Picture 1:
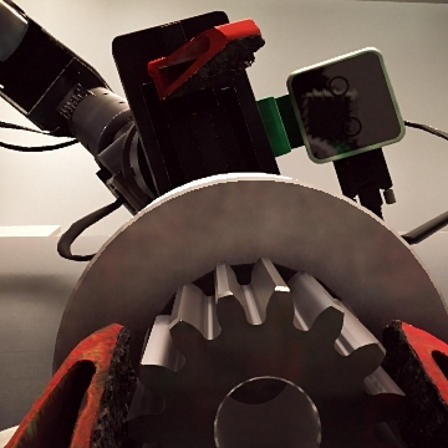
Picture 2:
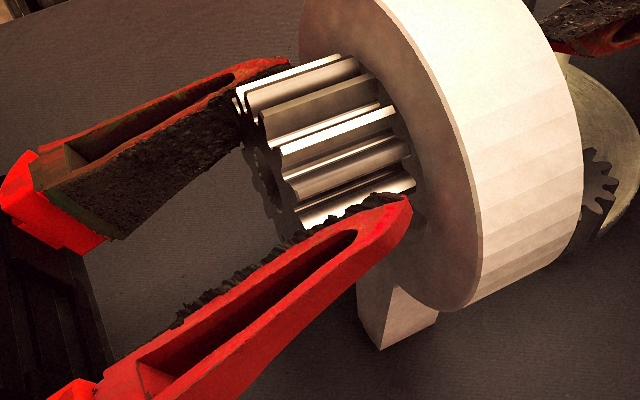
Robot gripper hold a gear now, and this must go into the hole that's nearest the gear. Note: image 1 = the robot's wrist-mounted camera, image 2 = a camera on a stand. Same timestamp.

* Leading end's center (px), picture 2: [367, 141]
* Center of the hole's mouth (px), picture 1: [256, 382]
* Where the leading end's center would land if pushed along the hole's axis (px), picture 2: [370, 140]
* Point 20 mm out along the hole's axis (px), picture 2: [295, 185]
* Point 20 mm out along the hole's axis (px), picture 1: [268, 436]
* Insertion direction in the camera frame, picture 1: [0.02, 0.02, 1.00]
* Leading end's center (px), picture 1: [252, 364]
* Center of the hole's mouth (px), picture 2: [371, 154]
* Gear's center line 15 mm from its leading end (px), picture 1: [260, 399]
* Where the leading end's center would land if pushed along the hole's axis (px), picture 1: [252, 363]
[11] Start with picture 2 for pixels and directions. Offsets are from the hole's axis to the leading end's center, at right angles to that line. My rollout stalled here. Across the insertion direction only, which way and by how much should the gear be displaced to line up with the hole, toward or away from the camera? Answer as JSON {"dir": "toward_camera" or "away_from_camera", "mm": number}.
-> {"dir": "away_from_camera", "mm": 2.3}
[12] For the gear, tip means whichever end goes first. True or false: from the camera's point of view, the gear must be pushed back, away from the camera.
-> True
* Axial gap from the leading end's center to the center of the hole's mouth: 0.08 cm
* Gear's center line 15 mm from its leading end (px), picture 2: [309, 164]
